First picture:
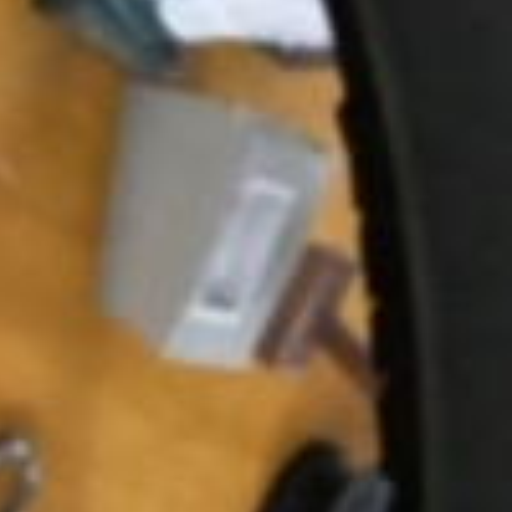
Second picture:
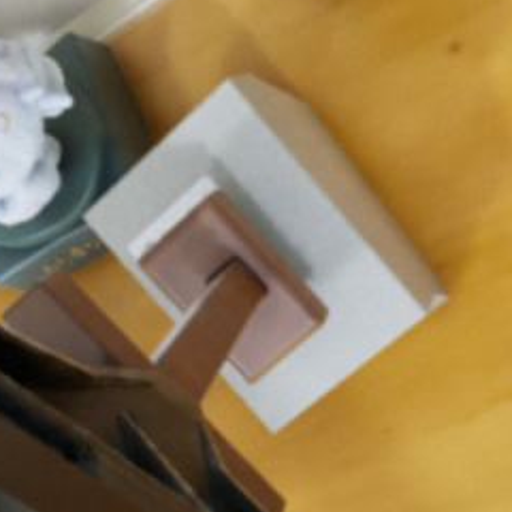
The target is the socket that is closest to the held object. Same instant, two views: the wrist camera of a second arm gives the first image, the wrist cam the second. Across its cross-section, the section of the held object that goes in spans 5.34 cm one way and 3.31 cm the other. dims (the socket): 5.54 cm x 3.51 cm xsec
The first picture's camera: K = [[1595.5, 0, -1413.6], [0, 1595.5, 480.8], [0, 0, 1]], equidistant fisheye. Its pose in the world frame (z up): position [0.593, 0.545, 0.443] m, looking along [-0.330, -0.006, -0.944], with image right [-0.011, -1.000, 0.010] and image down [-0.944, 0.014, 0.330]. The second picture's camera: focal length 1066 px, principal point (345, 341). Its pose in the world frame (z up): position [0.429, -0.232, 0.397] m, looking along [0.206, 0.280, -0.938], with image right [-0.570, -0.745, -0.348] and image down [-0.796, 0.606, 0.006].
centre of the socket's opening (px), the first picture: (244, 253)
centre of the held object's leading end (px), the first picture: (295, 298)
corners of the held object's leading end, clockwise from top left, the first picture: (307, 240), (339, 245), (282, 353), (249, 351)
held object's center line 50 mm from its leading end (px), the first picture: (372, 379)
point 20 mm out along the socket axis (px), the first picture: (274, 280)
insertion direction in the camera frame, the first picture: [0.03, -0.62, 0.79]
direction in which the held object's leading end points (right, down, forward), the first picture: [-0.03, -0.66, 0.75]
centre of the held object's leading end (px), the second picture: (238, 282)
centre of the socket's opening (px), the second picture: (226, 281)
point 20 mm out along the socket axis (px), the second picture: (208, 295)
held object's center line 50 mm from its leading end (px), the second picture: (204, 325)
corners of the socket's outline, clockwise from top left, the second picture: (138, 251), (208, 188), (314, 311), (242, 370)
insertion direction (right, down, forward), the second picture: [0.18, -0.29, 0.94]
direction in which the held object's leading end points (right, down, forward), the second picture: [0.09, -0.29, 0.95]
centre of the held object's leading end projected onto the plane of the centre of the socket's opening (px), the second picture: (259, 264)
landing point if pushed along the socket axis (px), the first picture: (256, 262)

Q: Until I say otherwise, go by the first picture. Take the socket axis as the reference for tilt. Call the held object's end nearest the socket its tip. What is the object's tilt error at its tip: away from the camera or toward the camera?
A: The tip is off by 4.4° toward the camera.

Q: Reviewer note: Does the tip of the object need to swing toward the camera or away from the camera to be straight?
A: The tip needs to swing 4.4° away from the camera.

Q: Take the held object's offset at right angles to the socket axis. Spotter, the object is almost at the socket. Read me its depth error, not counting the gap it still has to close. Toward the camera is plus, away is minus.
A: -14 mm

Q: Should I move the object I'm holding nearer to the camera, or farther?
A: I should move it nearer.

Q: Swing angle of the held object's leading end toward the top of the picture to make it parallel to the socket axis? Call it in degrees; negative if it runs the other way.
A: -2.1

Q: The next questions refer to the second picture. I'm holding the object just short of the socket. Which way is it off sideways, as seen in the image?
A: Right.
